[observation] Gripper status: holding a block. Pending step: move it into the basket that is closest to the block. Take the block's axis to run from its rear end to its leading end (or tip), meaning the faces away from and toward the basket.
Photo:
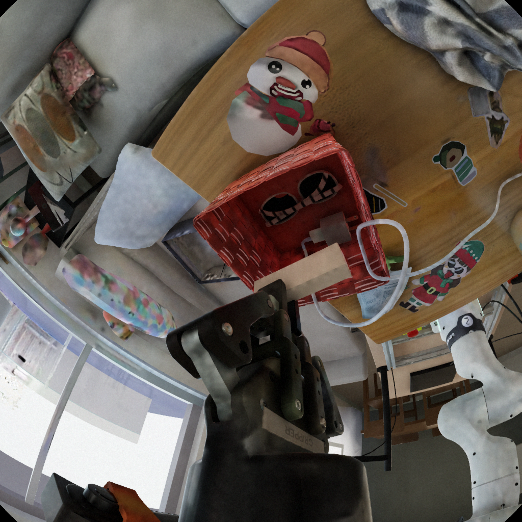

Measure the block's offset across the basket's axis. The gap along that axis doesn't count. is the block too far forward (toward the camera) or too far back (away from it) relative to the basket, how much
too far back, 9.1 mm
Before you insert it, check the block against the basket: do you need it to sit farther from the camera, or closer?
Closer
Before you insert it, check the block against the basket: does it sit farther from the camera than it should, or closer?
Farther
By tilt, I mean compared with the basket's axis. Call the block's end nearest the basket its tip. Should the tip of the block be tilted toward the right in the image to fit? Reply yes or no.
yes
